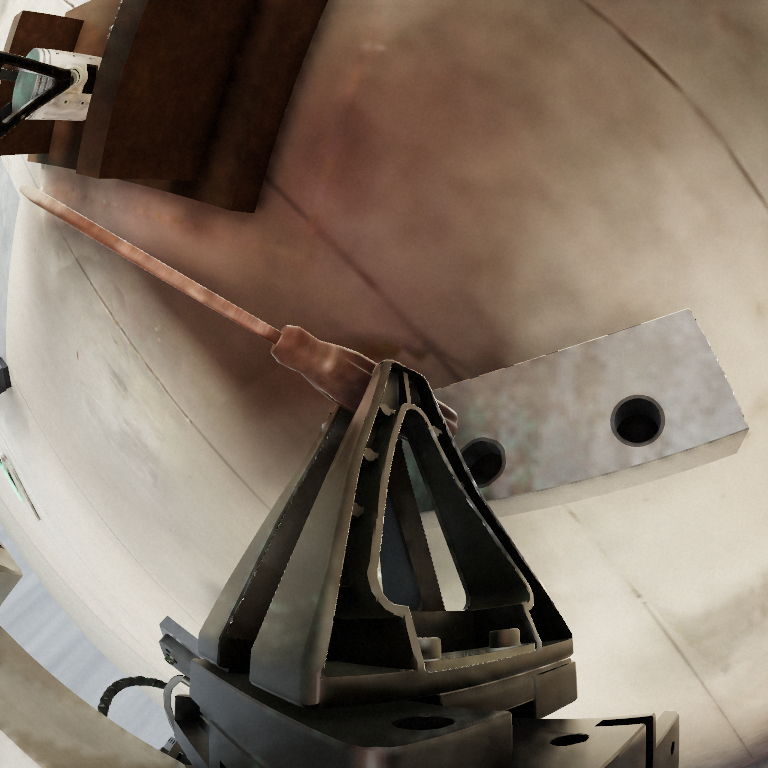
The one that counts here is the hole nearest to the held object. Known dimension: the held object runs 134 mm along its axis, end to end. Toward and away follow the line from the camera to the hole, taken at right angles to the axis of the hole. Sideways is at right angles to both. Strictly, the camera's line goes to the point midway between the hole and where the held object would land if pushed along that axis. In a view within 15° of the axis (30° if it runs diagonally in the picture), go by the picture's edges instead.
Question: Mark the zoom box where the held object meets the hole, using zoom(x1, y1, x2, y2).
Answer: zoom(280, 250, 550, 520)
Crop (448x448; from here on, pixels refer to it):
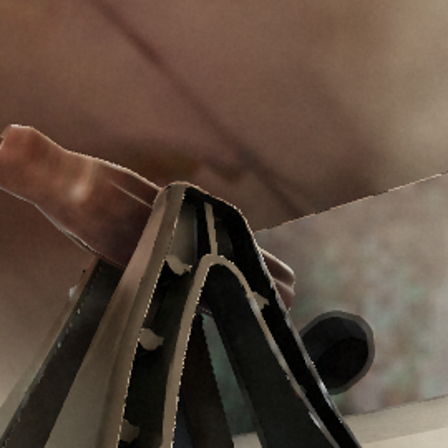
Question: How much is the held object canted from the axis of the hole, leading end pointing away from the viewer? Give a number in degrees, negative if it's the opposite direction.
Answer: -15
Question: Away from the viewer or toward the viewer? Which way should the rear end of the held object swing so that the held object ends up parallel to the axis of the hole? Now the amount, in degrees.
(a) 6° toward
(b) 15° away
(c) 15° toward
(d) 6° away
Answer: c
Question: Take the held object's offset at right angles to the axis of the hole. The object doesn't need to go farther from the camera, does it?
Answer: No, it doesn't.
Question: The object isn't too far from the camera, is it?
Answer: Yes, it is.
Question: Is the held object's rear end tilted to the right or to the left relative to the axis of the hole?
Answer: Left
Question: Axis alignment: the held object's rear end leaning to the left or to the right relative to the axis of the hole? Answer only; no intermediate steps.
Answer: Left
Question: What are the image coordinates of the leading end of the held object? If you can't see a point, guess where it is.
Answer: (274, 304)
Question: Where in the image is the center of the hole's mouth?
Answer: (331, 352)
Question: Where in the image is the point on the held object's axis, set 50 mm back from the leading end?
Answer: (26, 164)
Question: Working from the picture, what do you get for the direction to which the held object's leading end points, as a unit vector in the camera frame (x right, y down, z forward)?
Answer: [0.78, 0.46, 0.42]
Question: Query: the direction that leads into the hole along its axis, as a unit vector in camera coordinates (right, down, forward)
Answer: [0.53, 0.53, 0.66]
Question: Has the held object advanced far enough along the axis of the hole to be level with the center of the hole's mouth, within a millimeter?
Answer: No
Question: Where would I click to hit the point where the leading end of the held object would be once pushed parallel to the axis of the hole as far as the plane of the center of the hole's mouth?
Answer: (307, 339)
